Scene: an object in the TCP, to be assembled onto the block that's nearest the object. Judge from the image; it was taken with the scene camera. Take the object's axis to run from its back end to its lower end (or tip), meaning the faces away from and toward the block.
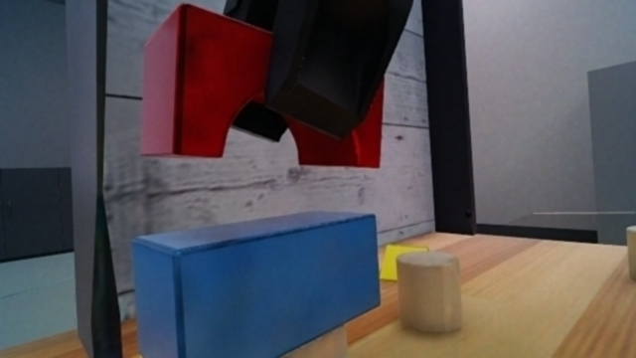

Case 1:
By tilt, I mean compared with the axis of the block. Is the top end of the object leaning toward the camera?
Yes

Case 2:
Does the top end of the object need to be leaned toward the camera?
No

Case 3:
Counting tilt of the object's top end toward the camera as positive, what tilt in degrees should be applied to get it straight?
-2°

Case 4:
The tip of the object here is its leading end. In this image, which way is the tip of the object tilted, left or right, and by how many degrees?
Left, 6 degrees

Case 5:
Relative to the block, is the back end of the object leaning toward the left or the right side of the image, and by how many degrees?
Toward the right side, 6 degrees

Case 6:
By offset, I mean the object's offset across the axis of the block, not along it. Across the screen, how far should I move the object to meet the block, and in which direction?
2.0 mm to the left

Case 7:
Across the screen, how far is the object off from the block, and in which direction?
2.0 mm to the right
